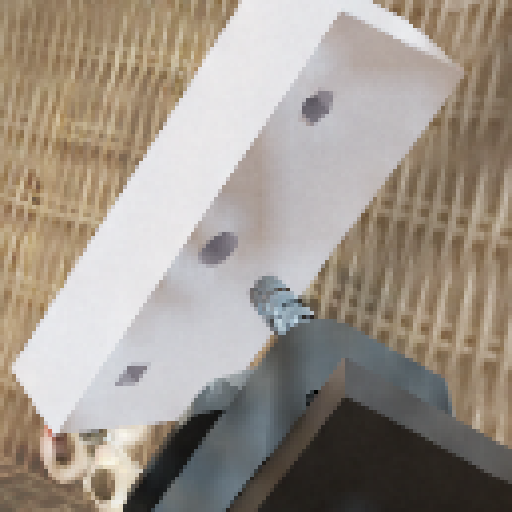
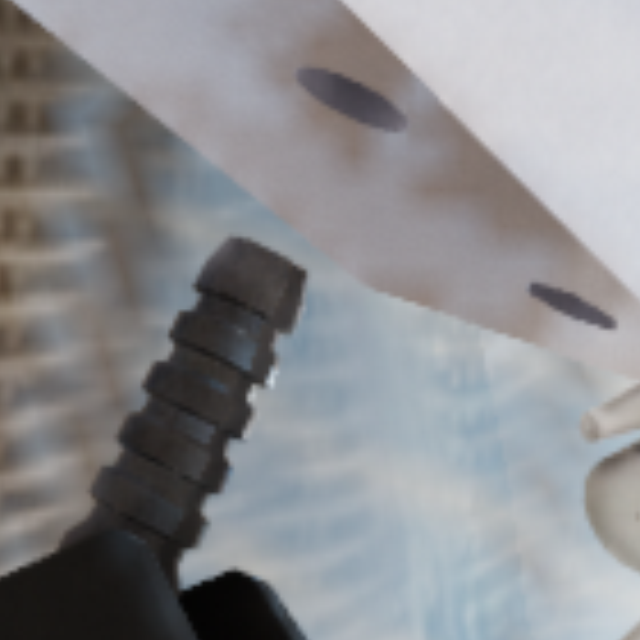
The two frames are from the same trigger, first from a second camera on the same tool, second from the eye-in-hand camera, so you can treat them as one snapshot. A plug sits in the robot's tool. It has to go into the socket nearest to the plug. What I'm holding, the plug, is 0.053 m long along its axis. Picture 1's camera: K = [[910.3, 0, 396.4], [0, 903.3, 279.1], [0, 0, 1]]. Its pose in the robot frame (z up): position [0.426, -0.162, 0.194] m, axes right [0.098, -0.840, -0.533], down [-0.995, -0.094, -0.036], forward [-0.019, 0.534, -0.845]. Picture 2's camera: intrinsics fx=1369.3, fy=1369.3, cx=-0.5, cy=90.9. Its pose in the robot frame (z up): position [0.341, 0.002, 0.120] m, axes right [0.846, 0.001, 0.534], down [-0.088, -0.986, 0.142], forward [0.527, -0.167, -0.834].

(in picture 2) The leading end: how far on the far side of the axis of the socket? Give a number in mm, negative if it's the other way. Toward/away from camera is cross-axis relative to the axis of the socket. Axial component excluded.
2
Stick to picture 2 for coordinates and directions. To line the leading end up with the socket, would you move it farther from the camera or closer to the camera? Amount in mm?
2 mm closer
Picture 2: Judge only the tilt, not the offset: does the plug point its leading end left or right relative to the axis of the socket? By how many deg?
3° left
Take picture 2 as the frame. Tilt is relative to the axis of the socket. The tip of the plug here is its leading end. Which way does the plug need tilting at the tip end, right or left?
Right
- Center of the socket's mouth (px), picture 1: x=218, y=249
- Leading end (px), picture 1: x=261, y=286
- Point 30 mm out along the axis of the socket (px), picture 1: x=294, y=340
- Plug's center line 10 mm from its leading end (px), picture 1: x=286, y=316
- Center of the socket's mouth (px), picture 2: x=350, y=99
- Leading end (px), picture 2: x=269, y=253
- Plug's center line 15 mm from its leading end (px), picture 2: x=190, y=420
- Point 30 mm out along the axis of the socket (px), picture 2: x=177, y=424
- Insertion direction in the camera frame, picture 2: [0.50, -0.85, 0.18]
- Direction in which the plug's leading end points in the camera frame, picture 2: [0.46, -0.86, 0.21]
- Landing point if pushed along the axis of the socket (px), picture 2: x=347, y=106
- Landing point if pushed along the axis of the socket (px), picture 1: x=226, y=244
